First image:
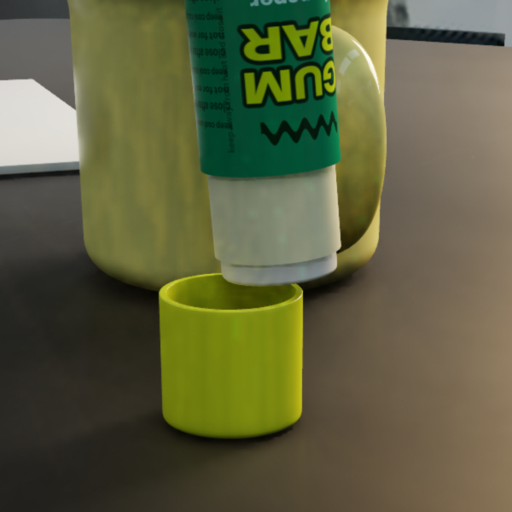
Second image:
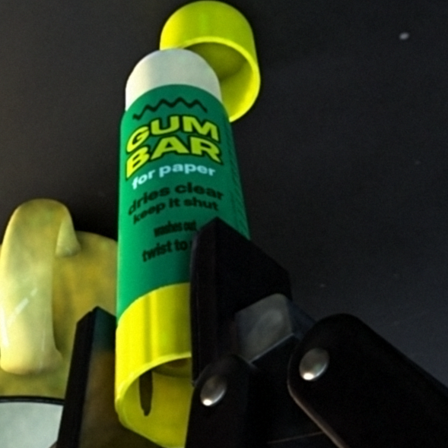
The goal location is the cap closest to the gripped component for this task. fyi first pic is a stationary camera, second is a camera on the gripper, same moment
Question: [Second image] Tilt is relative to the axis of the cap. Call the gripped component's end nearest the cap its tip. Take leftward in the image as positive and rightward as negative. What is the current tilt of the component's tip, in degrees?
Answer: 3.3°
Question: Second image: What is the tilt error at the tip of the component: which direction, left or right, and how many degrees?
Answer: Left, 3.3°
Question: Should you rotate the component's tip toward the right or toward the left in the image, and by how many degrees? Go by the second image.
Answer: Toward the right, 3.3°
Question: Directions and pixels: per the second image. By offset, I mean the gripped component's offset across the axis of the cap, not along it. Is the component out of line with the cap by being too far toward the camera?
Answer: Yes
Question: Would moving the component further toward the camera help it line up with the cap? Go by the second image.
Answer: No
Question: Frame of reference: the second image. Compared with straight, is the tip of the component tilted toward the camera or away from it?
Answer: The tip is tilted 3.5° toward the camera.
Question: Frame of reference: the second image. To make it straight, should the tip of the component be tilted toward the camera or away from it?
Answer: The tip should be tilted 3.5° away from the camera.
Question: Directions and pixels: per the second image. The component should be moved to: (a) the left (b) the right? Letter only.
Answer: b
